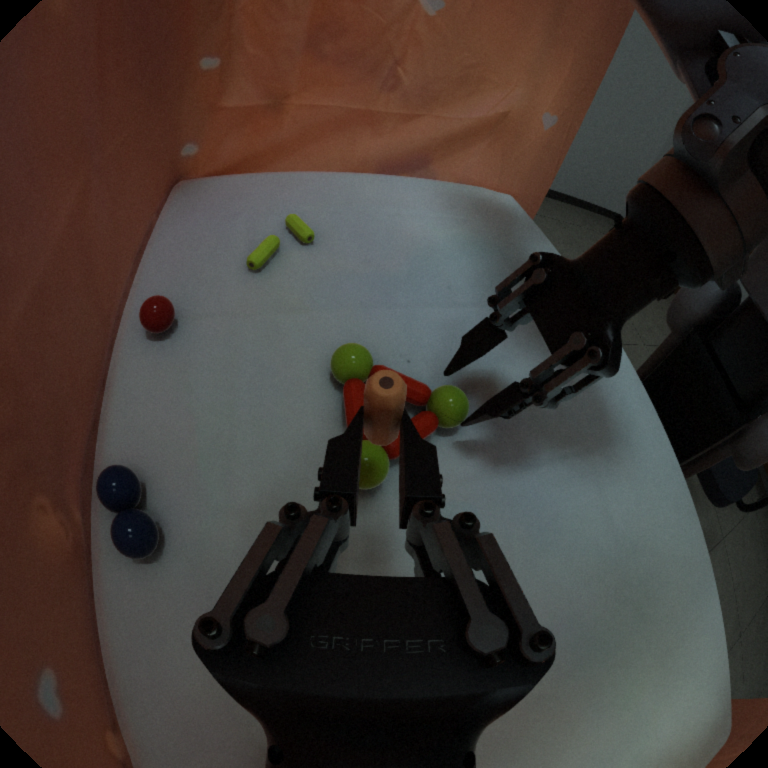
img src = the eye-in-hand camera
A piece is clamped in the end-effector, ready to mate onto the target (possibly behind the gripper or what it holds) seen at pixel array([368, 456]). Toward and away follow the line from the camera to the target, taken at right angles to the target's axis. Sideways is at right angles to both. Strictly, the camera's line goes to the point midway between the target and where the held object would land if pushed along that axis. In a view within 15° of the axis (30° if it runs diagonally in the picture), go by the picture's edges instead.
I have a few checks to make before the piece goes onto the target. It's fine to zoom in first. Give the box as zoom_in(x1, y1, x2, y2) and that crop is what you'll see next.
zoom_in(330, 380, 430, 480)
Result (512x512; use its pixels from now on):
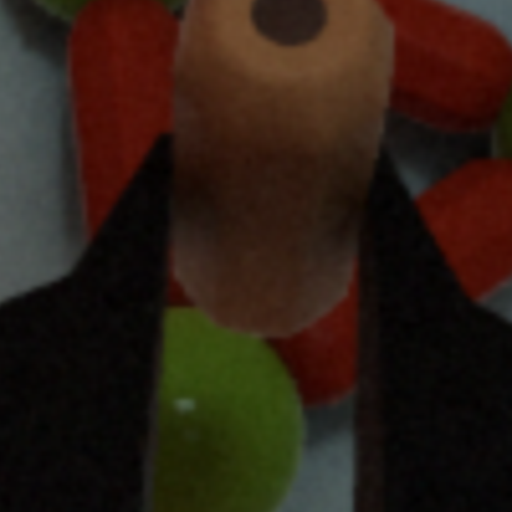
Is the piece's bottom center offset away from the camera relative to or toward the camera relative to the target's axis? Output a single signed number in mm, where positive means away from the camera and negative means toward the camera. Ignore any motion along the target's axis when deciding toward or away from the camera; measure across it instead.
-3
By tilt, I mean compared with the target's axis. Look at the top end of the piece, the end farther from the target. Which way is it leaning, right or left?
Left
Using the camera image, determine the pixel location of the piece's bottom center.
(251, 370)
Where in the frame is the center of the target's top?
(195, 390)
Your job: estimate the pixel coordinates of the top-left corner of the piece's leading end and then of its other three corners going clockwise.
(127, 352), (268, 258), (376, 387), (234, 488)
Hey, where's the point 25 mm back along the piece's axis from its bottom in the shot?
(260, 283)
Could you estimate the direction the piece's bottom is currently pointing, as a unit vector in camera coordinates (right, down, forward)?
[-0.05, 0.53, 0.84]
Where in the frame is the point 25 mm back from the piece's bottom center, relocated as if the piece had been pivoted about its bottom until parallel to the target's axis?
(295, 285)
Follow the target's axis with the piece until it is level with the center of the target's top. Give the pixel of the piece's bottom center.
(223, 426)
